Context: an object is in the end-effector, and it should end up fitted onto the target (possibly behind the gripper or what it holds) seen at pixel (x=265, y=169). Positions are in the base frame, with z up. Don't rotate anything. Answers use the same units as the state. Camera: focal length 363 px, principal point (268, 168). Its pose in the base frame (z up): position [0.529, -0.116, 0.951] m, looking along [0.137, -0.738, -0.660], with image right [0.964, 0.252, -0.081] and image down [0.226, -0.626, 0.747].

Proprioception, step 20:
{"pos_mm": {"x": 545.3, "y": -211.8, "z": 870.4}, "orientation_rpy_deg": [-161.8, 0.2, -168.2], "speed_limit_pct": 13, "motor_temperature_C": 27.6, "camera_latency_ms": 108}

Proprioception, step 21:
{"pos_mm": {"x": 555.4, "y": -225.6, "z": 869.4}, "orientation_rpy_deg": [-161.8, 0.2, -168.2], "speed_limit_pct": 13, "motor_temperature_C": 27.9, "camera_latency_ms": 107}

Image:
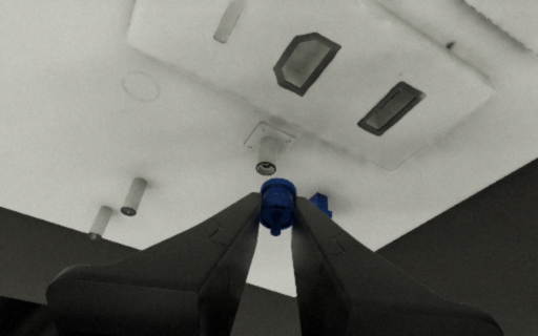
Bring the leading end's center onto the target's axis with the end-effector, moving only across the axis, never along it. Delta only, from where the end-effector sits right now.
{"x": -5.9, "y": -0.7, "z": 0.0}
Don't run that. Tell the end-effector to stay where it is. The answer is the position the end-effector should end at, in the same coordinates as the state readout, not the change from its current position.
{"x": 555.4, "y": -225.6, "z": 869.4}
